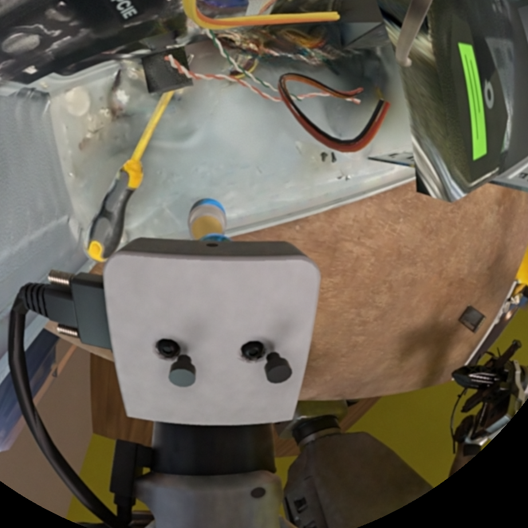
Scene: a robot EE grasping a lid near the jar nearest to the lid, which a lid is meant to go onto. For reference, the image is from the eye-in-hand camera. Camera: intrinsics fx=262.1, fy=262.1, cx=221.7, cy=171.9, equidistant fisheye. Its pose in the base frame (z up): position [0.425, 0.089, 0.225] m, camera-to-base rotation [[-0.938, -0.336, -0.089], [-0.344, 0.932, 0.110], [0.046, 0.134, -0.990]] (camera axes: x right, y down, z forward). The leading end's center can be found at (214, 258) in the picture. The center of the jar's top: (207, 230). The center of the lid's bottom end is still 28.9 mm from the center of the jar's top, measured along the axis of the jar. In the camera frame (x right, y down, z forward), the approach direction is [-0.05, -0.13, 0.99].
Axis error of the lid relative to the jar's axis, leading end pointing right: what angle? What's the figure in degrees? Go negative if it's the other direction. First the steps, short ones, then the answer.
Leading end at (214, 258)
10 mm back along its center line: (214, 261)
If it were straight, that would be at (215, 265)
The difference has a component of 0.1 px left
At about 1.63 px/mm, that's 0.1 / 1.63 = 0.1 mm
Its rear end leans asin(0.1 / 10) = 1° that way, so its leading end points right
Answer: 1
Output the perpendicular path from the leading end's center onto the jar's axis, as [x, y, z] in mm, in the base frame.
[8.0, -7.0, 0.0]
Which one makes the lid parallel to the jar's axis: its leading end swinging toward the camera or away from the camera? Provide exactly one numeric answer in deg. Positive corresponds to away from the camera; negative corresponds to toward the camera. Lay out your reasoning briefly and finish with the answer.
Leading end at (214, 258)
10 mm back along its center line: (214, 261)
If it were straight, that would be at (215, 265)
The difference has a component of 4.0 px toward the camera
At about 1.42 px/mm, that's 4.0 / 1.42 = 2.8 mm
Its rear end leans asin(2.8 / 10) = 16° that way, so its leading end points away from the camera
Answer: -16
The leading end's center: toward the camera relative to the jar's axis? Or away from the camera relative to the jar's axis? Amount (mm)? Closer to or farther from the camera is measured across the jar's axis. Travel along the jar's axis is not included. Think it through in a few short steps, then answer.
Leading end at (214, 258), jar at (207, 230)
Gap along the axis ≈ 28.9 mm
Pushed straight on, it lands at (214, 241)
Its miss has a component of 11.4 px away from the camera
Scale that way ≈ 1.23 px/mm
Offset = 11.4 / 1.23 = 9.3 mm
Answer: away, 9.3 mm
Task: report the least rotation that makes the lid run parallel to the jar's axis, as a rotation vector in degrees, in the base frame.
[-15, -6, 0]
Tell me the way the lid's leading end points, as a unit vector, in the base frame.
[-0.10, 0.26, -0.96]
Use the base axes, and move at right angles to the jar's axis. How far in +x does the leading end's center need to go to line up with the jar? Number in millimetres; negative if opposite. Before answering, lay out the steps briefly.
Move right ≈ -5.2 mm, along [-0.94, -0.34, 0.00]
Move away from the camera ≈ -9.3 mm, along [-0.34, 0.94, 0.00]
x: -5.2 × -0.94 + -9.3 × -0.34 = 8.0 mm
Answer: 8.0
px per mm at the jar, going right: 1.3
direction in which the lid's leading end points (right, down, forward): [-0.04, 0.15, 0.99]
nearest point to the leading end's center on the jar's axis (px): (206, 245)
